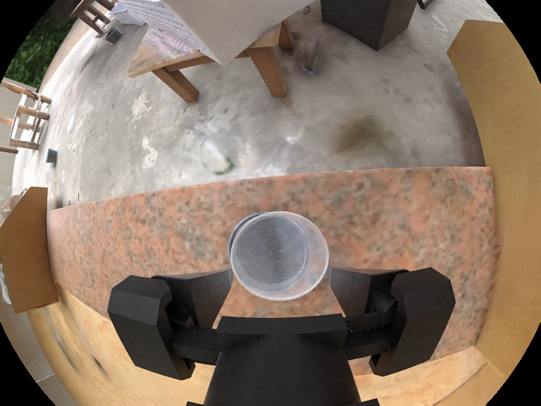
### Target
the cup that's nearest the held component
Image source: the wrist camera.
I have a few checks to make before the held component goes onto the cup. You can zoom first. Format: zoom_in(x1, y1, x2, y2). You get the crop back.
zoom_in(180, 140, 400, 360)
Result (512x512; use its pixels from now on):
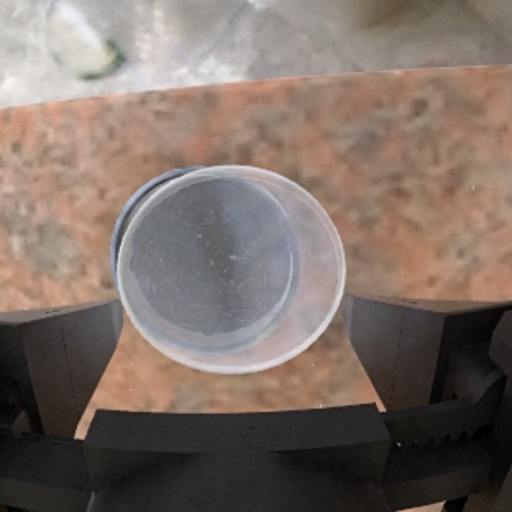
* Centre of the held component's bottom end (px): (231, 275)
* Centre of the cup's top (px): (199, 265)
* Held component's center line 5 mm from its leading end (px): (231, 281)
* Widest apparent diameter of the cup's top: 195 px
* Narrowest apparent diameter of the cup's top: 184 px
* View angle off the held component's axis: 25 deg
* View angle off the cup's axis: 20 deg
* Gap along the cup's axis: 1.29 cm
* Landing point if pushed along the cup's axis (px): (237, 267)
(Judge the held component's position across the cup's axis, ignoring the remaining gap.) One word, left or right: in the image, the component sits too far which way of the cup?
right
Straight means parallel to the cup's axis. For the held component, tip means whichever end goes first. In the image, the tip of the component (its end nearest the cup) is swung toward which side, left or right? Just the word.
left
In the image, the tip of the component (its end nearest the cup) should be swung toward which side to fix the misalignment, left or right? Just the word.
right
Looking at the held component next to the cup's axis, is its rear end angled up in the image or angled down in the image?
Down
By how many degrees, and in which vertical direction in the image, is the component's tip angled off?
10° up
